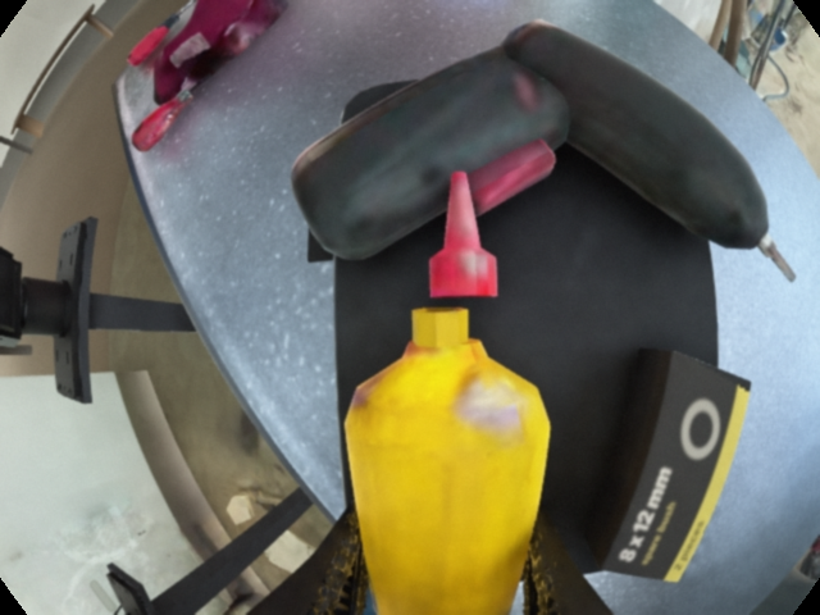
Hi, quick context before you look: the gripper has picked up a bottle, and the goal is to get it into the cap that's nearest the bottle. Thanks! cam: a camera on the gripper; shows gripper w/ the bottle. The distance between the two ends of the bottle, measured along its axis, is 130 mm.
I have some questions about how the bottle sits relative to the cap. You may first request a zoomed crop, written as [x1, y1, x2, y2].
[340, 280, 550, 490]
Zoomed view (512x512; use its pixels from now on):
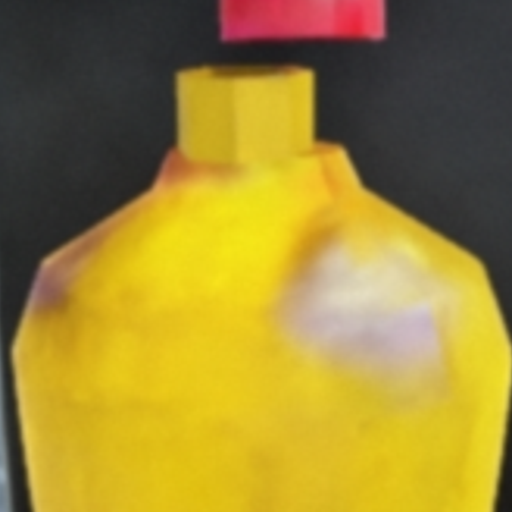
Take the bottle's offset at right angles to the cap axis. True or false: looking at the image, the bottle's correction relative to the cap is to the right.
True
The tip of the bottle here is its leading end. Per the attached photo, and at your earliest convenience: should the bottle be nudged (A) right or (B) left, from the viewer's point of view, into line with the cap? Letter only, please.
A
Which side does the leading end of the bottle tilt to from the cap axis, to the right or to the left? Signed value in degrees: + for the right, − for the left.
-1
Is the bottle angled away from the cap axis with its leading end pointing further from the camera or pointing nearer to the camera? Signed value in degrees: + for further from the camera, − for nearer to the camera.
-4
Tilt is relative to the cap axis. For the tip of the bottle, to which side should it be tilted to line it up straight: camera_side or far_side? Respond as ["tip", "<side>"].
["tip", "far_side"]
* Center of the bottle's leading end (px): (244, 71)
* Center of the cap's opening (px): (302, 37)
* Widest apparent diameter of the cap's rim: 138 px
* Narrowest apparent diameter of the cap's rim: 4 px
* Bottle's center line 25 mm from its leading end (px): (247, 284)
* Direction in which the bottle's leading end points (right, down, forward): [-0.03, -1.00, -0.08]
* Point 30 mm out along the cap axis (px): (298, 281)
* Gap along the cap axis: 4 mm
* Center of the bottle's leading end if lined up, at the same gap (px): (302, 70)
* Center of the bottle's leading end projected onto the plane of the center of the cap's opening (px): (244, 35)
